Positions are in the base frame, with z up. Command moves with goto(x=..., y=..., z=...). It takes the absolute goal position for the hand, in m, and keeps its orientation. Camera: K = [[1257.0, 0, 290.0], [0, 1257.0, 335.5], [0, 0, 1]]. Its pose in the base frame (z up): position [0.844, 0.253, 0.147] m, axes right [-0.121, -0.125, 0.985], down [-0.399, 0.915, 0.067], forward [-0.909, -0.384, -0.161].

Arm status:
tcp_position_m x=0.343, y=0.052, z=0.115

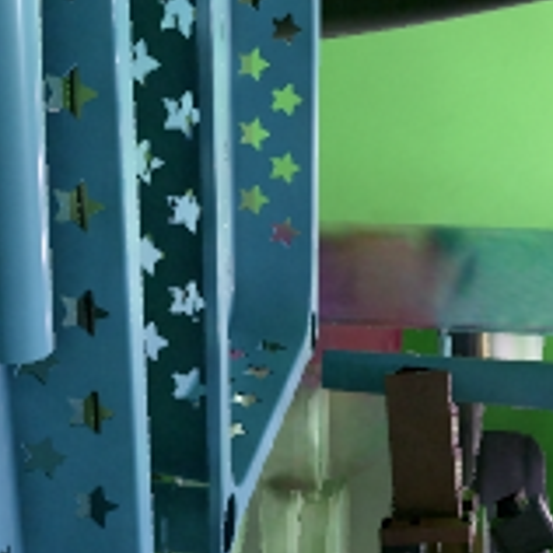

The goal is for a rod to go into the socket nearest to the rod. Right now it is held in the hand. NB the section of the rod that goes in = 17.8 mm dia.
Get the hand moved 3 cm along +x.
goto(x=0.373, y=0.052, z=0.115)
